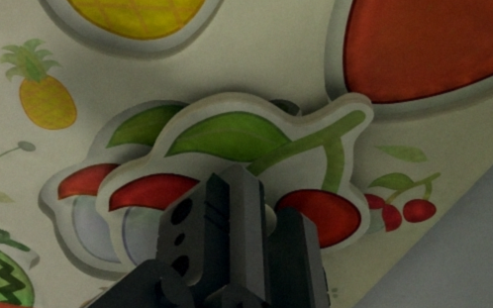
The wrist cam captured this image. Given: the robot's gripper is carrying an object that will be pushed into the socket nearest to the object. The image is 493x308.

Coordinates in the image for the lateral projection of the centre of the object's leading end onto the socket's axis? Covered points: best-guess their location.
[172, 205]
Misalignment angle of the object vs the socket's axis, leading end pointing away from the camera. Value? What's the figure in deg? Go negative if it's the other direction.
0
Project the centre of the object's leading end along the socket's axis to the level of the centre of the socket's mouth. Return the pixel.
[234, 181]
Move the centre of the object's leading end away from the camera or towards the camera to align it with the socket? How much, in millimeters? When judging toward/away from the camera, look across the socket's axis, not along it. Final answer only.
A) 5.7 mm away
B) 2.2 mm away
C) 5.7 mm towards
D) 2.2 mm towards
A
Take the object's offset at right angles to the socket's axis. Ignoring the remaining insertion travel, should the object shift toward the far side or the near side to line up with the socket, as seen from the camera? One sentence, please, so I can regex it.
It should shift toward the far side.
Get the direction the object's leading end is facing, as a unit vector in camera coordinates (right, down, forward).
[0.04, -0.68, 0.73]
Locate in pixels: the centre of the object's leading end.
[234, 190]
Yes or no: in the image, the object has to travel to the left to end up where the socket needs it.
Yes
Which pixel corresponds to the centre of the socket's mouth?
[173, 197]
